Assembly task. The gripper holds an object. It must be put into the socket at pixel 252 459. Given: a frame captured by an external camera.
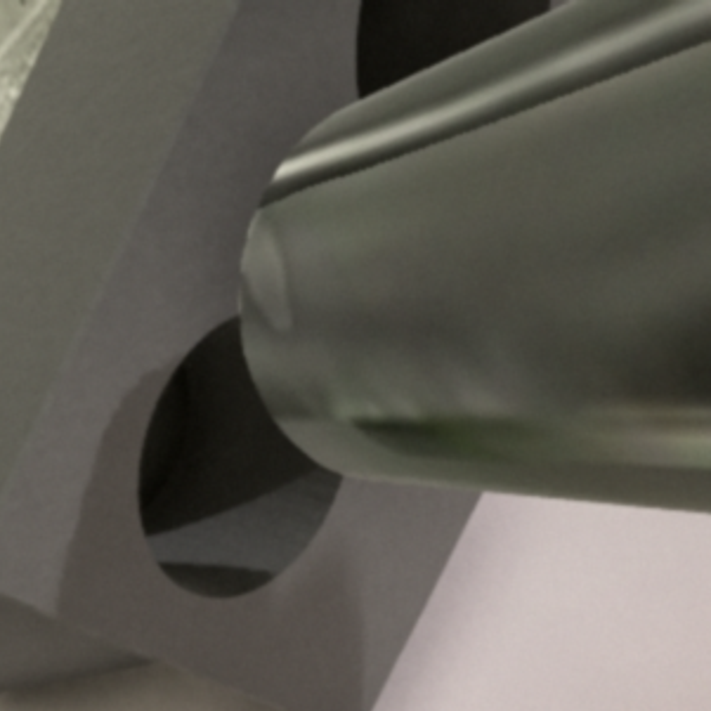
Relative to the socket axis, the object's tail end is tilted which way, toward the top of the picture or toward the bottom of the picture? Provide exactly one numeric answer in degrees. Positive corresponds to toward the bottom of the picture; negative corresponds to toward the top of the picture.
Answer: -6.6
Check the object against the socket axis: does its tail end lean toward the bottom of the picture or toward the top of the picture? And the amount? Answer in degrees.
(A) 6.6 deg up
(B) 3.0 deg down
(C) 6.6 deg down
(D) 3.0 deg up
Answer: A
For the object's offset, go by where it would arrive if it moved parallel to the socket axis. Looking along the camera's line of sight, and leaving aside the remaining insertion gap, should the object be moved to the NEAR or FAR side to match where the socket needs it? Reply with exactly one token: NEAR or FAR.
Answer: FAR
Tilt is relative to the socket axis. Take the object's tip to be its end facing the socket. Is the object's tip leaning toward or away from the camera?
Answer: It's leaning away from the camera.
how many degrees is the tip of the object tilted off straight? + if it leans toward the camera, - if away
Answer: -13.1°
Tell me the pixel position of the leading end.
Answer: (394, 295)
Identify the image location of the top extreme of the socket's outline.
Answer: (285, 308)
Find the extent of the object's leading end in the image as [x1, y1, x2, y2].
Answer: [236, 97, 537, 480]
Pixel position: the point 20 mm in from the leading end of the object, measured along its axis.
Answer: (637, 255)
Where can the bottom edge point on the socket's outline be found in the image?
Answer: (221, 598)
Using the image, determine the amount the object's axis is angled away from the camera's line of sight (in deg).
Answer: 43.1 deg
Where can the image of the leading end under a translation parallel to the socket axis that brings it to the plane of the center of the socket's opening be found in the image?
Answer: (232, 290)
